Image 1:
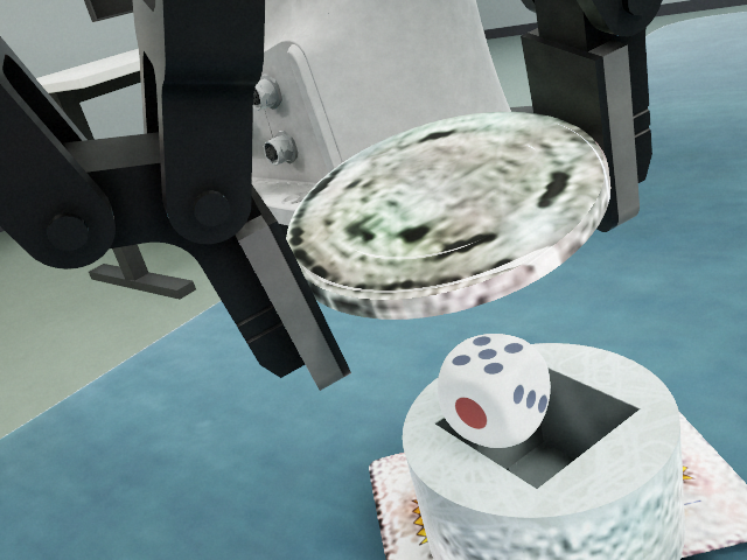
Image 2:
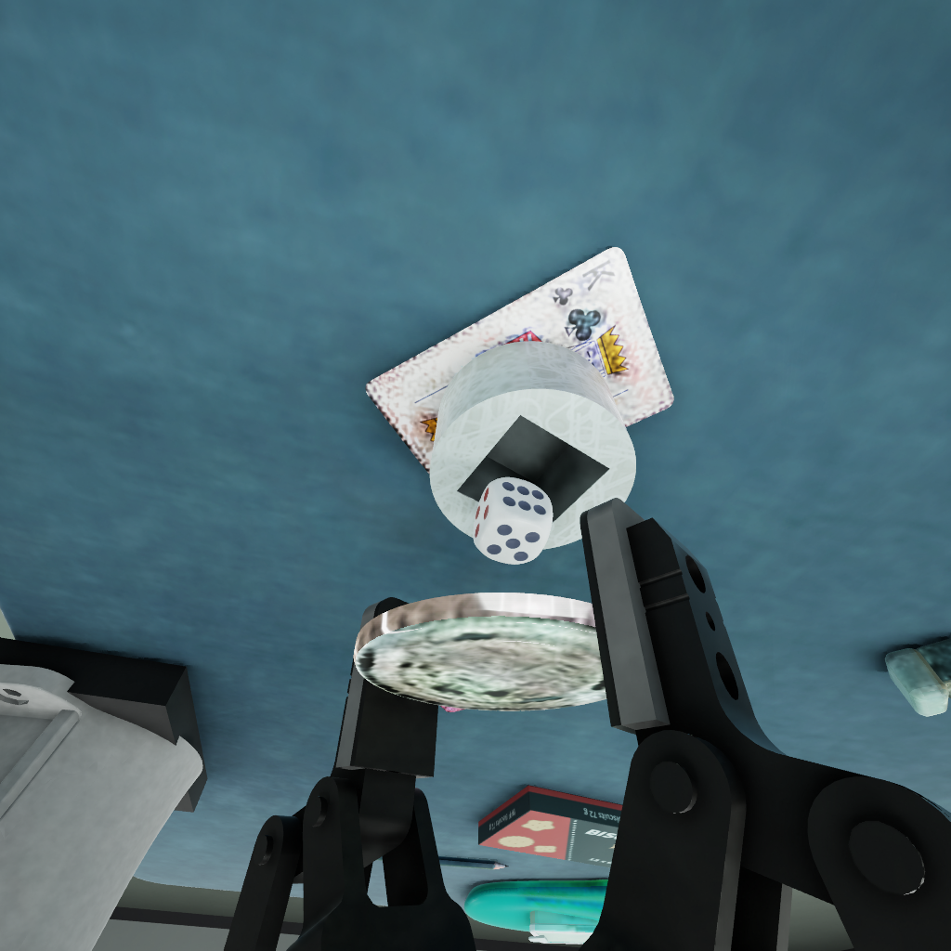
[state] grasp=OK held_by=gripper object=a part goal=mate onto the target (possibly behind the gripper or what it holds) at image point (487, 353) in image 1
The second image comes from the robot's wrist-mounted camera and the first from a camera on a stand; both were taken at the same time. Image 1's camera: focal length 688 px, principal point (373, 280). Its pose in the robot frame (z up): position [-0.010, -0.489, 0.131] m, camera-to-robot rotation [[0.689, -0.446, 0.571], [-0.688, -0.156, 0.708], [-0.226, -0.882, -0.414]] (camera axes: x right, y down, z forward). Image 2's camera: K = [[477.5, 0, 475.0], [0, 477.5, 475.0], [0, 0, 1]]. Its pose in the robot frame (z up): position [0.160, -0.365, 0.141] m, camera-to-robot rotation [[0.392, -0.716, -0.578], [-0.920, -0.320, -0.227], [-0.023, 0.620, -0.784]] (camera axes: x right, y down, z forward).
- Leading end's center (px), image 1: (441, 208)
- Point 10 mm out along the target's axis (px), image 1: (479, 311)
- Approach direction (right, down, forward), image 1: [0.23, 0.88, 0.41]
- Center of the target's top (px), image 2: (512, 543)
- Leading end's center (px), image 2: (501, 656)
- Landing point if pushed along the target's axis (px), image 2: (499, 542)
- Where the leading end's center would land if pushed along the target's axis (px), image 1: (470, 353)
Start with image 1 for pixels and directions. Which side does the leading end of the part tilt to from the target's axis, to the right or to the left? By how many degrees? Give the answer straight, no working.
Right, 4 degrees
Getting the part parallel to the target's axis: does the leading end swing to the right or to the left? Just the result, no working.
Left
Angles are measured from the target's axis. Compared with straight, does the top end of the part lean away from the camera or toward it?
toward
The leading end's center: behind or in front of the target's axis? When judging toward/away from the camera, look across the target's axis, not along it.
Behind
